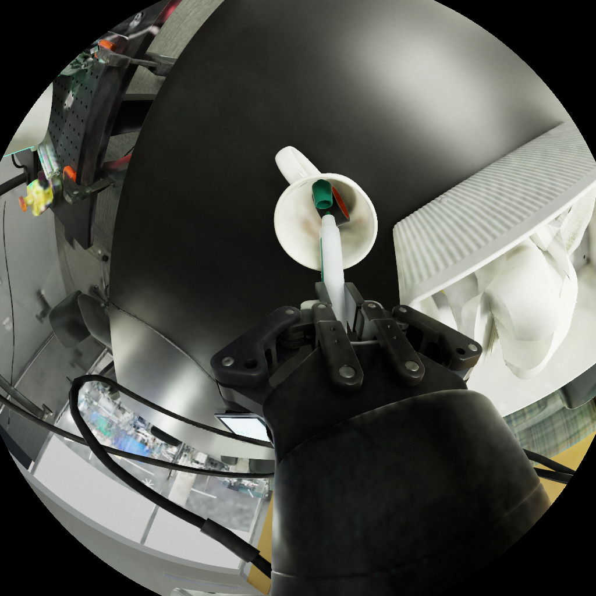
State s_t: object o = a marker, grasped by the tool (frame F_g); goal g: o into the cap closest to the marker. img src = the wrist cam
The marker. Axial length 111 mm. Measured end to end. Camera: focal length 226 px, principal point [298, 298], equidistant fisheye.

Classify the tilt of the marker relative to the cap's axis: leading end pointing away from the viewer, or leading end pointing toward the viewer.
away
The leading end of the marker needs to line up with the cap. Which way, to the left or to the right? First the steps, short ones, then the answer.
Leading end at [327, 212], cap at [323, 204]
Gap along the axis ≈ 6.7 mm
Pushed straight in, it lands at [327, 206]
Its miss has a component of 3.4 px to the right
Scale that way ≈ 1.07 px/mm
Offset = 3.4 / 1.07 = 3.2 mm
=> left
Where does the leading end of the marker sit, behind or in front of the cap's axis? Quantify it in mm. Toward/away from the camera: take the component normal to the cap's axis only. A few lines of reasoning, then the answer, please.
Leading end at [327, 212], cap at [323, 204]
Gap along the axis ≈ 6.7 mm
Pushed straight in, it lands at [327, 206]
Its miss has a component of 1.9 px away from the viewer
Scale that way ≈ 0.58 px/mm
Offset = 1.9 / 0.58 = 3.3 mm
=> 3.3 mm behind
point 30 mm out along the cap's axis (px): [325, 232]
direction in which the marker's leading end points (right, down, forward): [0.00, -0.95, 0.30]
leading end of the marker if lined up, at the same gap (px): [324, 210]
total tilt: 7 degrees
